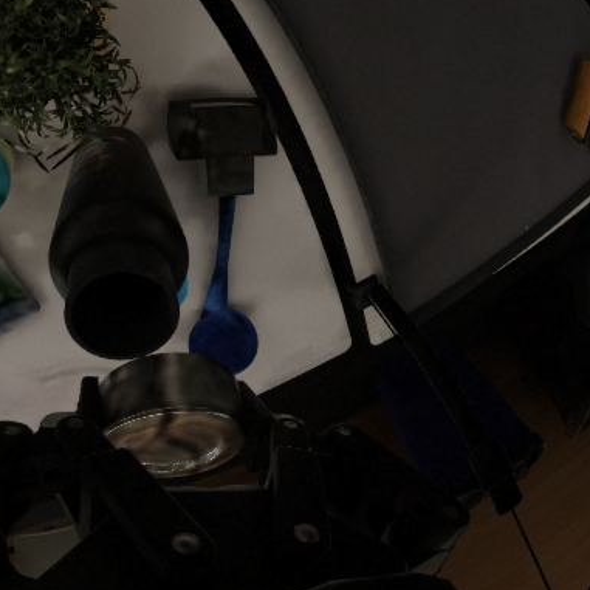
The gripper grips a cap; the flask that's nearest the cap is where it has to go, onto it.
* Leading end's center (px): [167, 396]
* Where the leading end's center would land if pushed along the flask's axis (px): [160, 350]
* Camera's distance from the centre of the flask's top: 16.9 cm

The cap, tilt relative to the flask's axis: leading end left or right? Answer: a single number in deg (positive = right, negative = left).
2.1
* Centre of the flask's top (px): [122, 317]

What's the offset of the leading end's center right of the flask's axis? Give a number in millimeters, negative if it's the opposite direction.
14.5

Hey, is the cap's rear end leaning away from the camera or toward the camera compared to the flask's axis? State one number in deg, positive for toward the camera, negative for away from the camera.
-9.0
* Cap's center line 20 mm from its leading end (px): [171, 441]
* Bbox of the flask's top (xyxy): [63, 266, 180, 360]

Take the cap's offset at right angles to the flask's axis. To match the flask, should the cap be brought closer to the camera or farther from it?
Closer
